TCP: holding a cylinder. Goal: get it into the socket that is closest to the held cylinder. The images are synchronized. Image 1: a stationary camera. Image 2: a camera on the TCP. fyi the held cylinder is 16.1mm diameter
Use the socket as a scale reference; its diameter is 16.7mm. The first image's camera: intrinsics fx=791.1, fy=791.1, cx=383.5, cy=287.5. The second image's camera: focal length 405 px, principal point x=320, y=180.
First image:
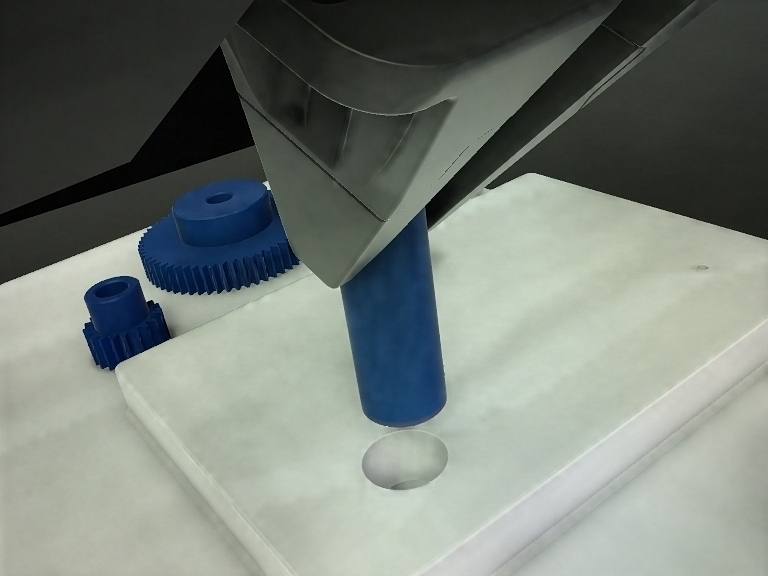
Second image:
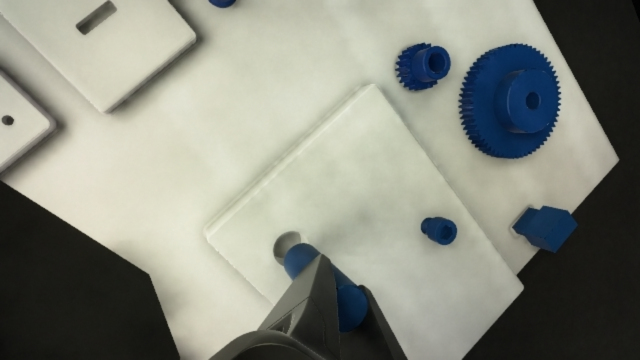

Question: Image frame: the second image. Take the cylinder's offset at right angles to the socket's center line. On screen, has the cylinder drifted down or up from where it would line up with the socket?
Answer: Down
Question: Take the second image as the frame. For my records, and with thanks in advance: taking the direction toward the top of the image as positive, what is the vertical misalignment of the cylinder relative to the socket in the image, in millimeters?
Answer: -1.6 mm
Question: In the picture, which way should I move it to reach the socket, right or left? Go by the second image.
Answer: left
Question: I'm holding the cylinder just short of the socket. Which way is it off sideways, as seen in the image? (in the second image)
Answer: Right.
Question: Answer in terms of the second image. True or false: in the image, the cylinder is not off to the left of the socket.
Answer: True
